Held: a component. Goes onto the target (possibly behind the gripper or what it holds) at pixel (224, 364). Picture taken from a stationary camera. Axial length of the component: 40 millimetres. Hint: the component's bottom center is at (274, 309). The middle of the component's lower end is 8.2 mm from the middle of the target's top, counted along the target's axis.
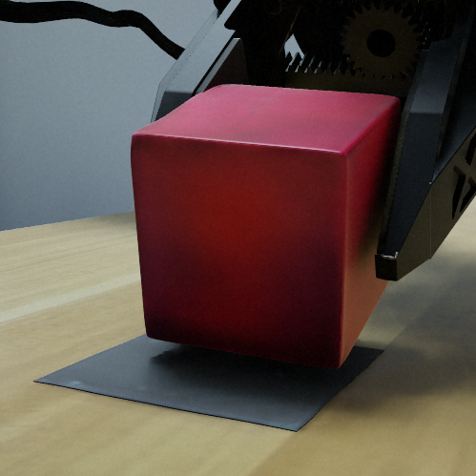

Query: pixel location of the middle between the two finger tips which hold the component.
(250, 245)
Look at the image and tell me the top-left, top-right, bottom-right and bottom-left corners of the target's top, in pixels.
(26, 382), (174, 320), (385, 349), (300, 431)
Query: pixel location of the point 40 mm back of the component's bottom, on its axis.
(270, 112)
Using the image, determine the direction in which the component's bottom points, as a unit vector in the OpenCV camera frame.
[0.02, 0.87, 0.49]
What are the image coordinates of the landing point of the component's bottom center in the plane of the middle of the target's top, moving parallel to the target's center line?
(272, 347)
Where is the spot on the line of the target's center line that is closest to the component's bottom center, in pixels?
(226, 322)
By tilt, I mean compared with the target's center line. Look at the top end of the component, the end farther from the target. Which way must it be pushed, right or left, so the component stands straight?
Right
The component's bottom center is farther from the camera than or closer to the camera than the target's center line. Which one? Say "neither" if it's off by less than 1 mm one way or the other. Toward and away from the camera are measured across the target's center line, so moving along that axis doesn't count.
Farther
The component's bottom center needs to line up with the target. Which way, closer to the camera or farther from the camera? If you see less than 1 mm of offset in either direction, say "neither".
Closer
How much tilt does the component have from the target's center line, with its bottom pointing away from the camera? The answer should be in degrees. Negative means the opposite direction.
15
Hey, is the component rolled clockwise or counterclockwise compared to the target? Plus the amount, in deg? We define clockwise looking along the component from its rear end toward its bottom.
Counterclockwise, 1°
